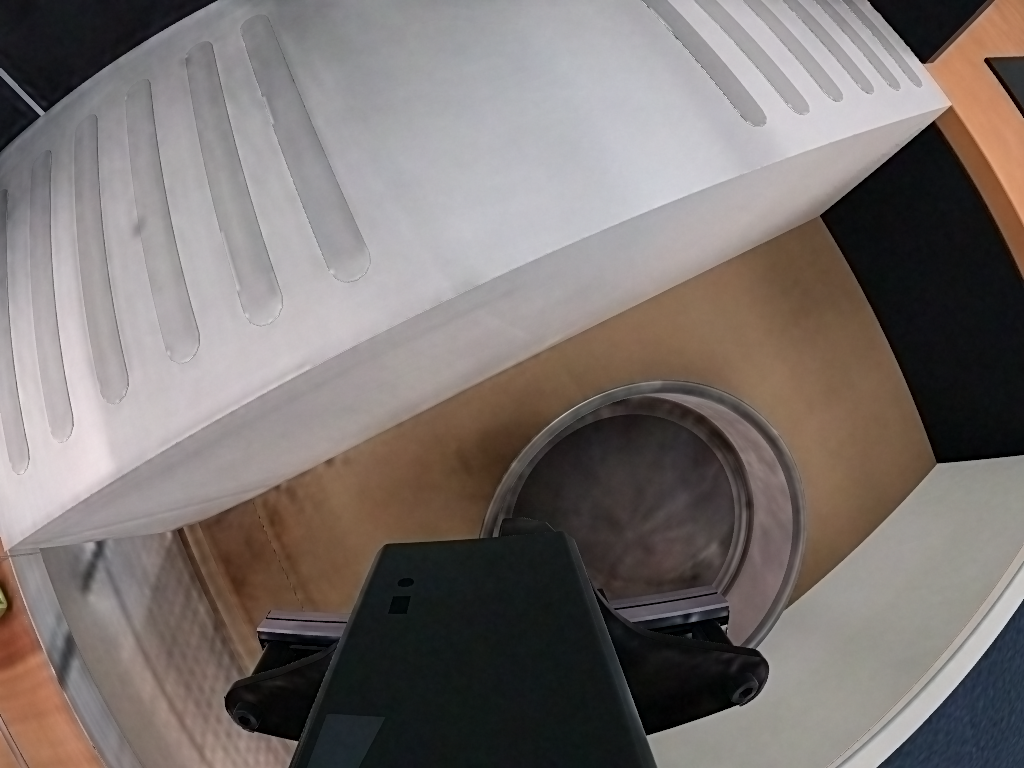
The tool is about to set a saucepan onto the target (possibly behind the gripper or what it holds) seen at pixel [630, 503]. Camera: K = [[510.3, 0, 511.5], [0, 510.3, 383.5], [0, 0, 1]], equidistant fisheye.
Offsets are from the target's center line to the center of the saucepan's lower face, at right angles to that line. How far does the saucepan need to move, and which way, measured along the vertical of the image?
9.9 mm toward the top
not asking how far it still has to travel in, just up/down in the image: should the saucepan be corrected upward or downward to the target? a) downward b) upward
b
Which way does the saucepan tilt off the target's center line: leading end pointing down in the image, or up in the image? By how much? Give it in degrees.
up, 10 deg
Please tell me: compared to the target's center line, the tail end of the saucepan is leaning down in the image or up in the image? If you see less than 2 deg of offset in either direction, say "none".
down
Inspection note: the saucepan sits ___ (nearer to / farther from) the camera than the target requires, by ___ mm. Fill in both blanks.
Nearer to, 7.7 mm
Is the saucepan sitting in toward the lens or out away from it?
in
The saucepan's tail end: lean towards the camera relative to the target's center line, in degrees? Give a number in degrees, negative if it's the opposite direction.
-4
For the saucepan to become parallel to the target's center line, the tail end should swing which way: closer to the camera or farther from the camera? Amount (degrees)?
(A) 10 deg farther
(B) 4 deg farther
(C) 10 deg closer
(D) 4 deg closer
D
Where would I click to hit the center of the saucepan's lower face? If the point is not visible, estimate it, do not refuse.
x=628, y=532
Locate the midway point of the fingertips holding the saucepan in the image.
x=489, y=556
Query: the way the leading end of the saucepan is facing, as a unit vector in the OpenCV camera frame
[-0.08, -0.01, 1.00]
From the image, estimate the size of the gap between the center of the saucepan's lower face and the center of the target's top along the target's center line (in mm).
31.2 mm
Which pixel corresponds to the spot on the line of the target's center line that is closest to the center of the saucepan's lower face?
x=657, y=508
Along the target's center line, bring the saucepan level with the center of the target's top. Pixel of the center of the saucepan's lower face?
x=604, y=523
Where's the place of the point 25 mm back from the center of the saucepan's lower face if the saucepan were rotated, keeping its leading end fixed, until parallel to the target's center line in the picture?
x=654, y=541
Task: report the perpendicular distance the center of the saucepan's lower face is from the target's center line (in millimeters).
12.6 mm
